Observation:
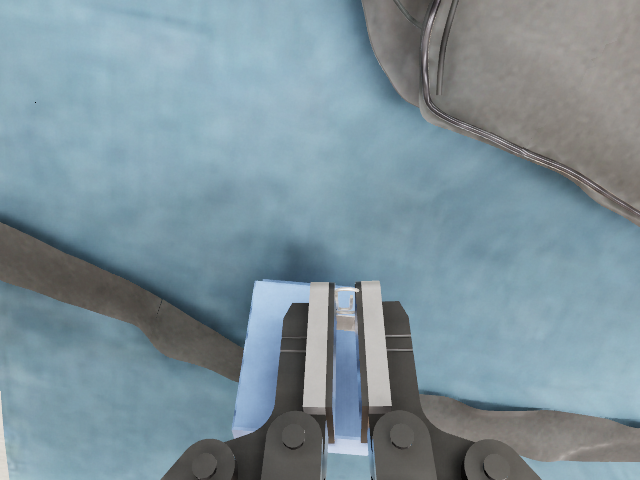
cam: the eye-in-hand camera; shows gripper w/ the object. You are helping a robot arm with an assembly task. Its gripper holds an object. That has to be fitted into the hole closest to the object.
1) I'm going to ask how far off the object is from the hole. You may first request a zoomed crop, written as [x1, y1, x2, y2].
[280, 240, 410, 370]
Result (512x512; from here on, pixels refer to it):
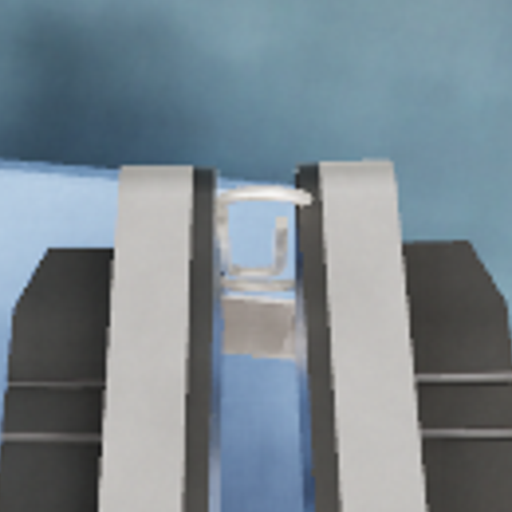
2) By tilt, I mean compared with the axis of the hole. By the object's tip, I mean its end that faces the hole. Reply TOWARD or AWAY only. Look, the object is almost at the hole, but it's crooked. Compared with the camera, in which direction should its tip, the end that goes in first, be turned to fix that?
TOWARD
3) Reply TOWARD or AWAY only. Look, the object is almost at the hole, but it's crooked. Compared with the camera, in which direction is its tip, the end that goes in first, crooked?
AWAY
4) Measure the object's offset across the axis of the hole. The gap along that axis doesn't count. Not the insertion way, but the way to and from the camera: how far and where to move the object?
1 mm farther from the camera
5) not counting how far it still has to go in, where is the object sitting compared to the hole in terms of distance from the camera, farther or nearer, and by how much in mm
nearer, 1 mm
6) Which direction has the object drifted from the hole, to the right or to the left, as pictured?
It has drifted to the right.
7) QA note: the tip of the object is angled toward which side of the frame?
Right
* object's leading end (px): x=257, y=287
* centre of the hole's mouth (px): x=237, y=324
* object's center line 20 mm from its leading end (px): x=258, y=227
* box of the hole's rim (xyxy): [167, 293, 305, 356]
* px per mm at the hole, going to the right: 11.7
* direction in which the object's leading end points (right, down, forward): [0.05, 0.35, 0.94]
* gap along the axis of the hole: 11 mm
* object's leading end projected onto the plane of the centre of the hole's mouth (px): x=242, y=342
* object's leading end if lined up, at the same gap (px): x=251, y=268
